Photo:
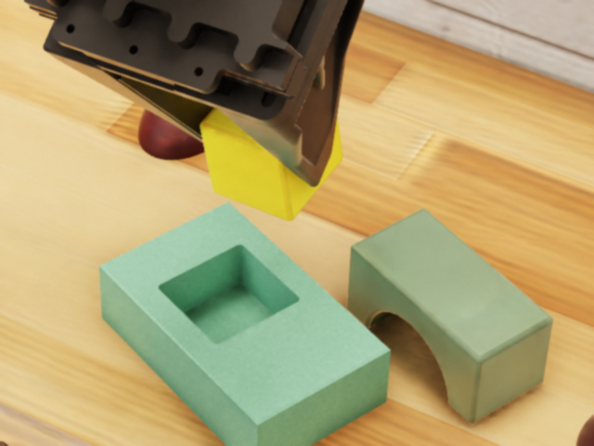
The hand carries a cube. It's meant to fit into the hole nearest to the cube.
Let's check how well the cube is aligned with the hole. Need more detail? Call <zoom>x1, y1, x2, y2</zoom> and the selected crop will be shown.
<zoom>40, 60, 410, 430</zoom>
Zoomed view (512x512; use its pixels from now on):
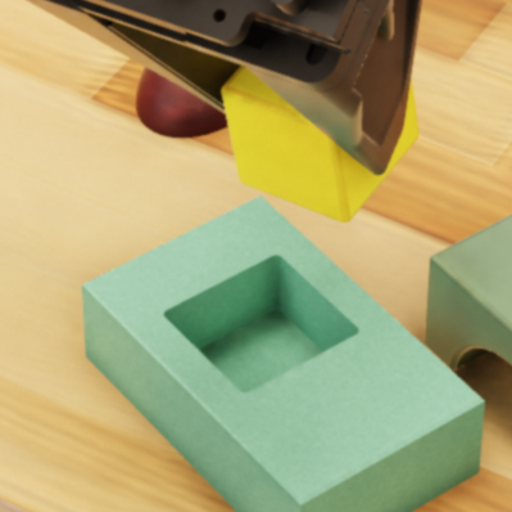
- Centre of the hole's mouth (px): [261, 322]
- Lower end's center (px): [330, 160]
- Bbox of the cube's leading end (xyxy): [237, 96, 422, 227]
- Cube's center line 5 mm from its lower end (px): [327, 144]
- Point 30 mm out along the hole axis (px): [261, 222]
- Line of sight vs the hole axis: 45°
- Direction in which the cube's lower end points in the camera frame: [0.11, 0.68, 0.72]
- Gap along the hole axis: 34.1 mm
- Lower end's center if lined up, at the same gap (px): [261, 208]
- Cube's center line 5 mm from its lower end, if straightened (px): [330, 143]
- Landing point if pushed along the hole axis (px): [327, 274]

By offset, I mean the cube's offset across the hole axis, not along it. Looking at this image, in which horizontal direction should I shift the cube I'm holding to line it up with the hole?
To the left.

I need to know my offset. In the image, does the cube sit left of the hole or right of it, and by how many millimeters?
Right of it, 14.5 mm

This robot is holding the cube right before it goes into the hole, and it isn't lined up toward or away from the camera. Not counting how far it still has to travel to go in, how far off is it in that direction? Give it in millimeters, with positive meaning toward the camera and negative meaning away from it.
-15.3 mm

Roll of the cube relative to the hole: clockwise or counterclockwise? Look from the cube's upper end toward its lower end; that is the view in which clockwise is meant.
Counterclockwise

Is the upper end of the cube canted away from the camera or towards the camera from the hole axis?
Towards

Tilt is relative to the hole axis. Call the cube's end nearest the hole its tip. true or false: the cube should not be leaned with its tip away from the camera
true

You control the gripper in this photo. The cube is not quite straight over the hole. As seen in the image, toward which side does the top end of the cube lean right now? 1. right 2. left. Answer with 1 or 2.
2
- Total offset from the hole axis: 21.1 mm
